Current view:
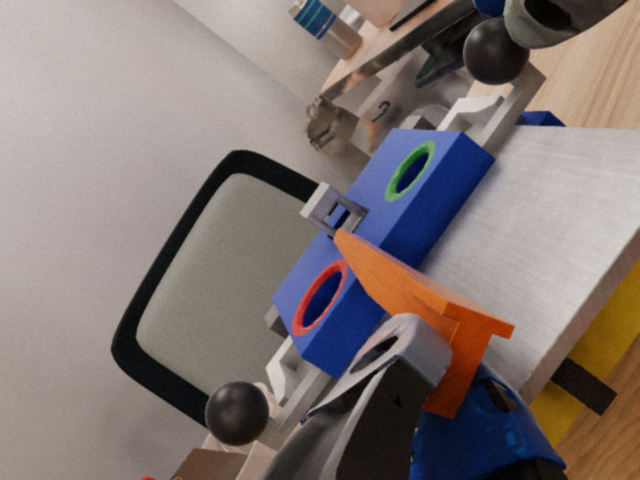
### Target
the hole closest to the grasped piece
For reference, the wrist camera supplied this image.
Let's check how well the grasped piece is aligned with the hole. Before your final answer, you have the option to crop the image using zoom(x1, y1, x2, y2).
zoom(280, 180, 400, 300)
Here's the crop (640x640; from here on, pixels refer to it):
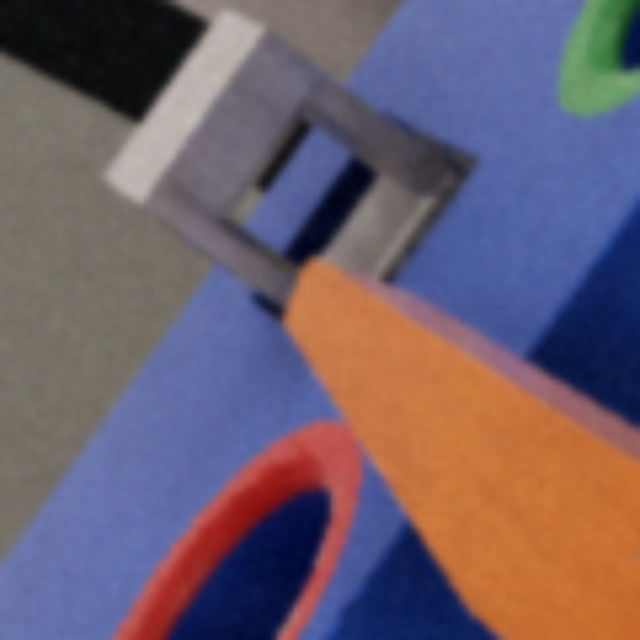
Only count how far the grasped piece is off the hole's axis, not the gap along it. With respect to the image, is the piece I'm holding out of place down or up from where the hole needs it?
down
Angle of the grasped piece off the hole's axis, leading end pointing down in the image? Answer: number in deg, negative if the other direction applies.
+1
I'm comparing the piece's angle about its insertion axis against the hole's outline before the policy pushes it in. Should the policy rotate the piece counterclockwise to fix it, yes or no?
No.
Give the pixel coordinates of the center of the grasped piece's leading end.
[348, 310]
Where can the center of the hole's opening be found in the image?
[328, 209]
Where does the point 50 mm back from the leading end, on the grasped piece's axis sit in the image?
[586, 469]
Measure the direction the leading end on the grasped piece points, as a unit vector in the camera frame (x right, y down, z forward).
[-0.21, -0.17, 0.96]
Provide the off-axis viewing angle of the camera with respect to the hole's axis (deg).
16 degrees
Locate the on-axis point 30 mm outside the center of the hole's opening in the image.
[438, 280]
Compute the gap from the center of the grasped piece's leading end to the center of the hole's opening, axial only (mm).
26.5 mm
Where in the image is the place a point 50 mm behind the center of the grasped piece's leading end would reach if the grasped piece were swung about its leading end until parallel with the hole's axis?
[583, 486]
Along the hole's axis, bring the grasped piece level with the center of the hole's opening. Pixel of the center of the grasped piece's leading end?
[260, 244]
